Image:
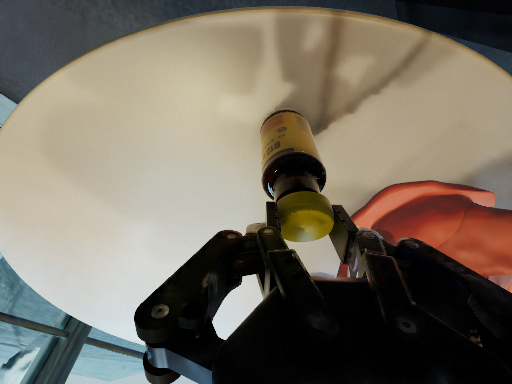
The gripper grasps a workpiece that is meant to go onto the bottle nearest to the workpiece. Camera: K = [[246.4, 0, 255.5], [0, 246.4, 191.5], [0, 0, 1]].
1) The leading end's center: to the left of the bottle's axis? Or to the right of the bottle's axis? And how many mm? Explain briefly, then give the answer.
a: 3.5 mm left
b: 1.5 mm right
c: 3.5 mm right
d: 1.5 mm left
Leading end at (301, 210), bottle at (298, 205)
Gap along the axis ≈ 2.6 mm
Pushed straight on, it lands at (301, 207)
Its miss has a component of 2.2 px right
Scale that way ≈ 1.46 px/mm
Offset = 2.2 / 1.46 = 1.5 mm
=> b
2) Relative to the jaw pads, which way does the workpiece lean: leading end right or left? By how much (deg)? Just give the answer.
Left, 1°
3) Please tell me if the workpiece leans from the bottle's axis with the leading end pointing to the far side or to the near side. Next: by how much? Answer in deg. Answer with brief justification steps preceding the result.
Leading end at (301, 210)
10 mm back along its center line: (303, 222)
If it were straight, that would be at (303, 221)
The difference has a component of 1.2 px to the far side
At about 0.99 px/mm, that's 1.2 / 0.99 = 1.2 mm
Its back end leans asin(1.2 / 10) = 7° that way, so its leading end points to the near side
=> Near side, 7°
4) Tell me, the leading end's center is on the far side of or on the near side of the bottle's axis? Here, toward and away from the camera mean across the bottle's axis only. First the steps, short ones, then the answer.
Leading end at (301, 210), bottle at (298, 205)
Gap along the axis ≈ 2.6 mm
Pushed straight on, it lands at (301, 207)
Its miss has a component of 3.0 px to the far side
Scale that way ≈ 1.01 px/mm
Offset = 3.0 / 1.01 = 3.0 mm
=> Far side
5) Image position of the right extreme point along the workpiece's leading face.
(331, 206)
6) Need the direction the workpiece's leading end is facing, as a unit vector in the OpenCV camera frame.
[0.01, -0.75, 0.66]
